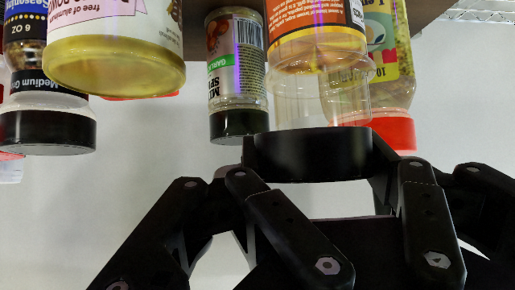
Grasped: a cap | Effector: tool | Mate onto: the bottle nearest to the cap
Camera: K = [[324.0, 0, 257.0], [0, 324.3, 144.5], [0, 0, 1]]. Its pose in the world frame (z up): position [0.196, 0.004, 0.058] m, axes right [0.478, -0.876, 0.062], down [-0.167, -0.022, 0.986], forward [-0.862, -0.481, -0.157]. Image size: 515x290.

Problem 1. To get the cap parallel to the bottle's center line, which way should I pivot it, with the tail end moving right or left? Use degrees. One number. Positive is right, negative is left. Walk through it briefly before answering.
Leading end at (310,132)
20 mm back along its center line: (313,173)
If it were straight, that would be at (314,173)
The difference has a component of 1.4 px left
At about 2.11 px/mm, that's 1.4 / 2.11 = 0.7 mm
Its tail end leans asin(0.7 / 20) = 2° that way, so its leading end points right
Final answer: 2
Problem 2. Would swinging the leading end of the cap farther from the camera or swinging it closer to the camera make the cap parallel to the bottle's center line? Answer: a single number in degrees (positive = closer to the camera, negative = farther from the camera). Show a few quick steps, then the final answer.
If it were straight, the cap would be seen about 79° from end-on
It's seen about 86° from end-on
Its tail end leans 86 - 79 = 7° farther from the camera, so its leading end points closer to the camera
Final answer: -7
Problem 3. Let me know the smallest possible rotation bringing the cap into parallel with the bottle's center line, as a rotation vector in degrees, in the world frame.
[-3, 6, 0]
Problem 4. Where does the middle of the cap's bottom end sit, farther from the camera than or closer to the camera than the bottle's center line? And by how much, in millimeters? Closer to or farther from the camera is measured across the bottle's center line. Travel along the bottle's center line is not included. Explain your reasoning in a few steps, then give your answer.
Leading end at (310,132), bottle at (318,85)
Gap along the axis ≈ 24.0 mm
Pushed straight on, it lands at (306,85)
Its miss has a component of 1.5 px closer to the camera
Scale that way ≈ 0.65 px/mm
Offset = 1.5 / 0.65 = 2.3 mm
Final answer: 2.3 mm closer
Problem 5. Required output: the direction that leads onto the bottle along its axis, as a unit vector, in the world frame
[0.00, 0.00, -1.00]
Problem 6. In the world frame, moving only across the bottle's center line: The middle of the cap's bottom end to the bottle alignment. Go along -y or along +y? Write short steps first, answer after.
Move right ≈ 5.9 mm, along [0.64, -0.77, 0.00]
Move farther from the camera ≈ 2.3 mm, along [-0.77, -0.64, 0.00]
y: 5.9 × -0.77 + 2.3 × -0.64 = -6.0 mm
Final answer: -y
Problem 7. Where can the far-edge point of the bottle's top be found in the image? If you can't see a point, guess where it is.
(319,99)
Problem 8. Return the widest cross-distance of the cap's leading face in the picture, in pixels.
117
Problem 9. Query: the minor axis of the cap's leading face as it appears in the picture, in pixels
8
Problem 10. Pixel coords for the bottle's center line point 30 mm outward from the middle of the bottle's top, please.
(324,144)
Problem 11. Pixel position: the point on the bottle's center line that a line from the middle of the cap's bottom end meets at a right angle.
(323,131)
